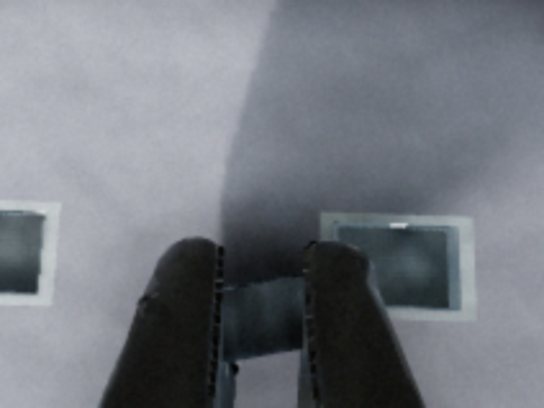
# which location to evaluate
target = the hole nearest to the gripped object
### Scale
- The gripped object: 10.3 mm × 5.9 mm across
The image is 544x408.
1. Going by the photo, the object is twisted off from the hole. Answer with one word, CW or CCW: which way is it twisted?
CCW
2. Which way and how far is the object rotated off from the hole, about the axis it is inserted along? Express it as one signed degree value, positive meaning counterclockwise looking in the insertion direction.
+11°
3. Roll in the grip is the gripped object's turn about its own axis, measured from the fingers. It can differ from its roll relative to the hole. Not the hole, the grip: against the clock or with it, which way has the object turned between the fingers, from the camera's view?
against
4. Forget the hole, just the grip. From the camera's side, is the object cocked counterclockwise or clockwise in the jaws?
counterclockwise
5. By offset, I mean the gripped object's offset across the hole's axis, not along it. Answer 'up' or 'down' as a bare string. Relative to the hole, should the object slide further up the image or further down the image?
up
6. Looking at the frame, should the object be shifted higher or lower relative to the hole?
Higher
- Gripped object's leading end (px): (262, 317)
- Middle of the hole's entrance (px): (397, 266)
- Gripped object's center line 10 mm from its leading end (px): (264, 322)
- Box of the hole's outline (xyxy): [333, 221, 461, 311]
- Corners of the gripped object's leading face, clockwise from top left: (201, 292), (312, 272), (324, 343), (210, 364)
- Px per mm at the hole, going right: 10.9
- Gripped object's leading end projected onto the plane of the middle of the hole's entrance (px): (262, 317)
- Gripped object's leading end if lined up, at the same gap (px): (397, 266)
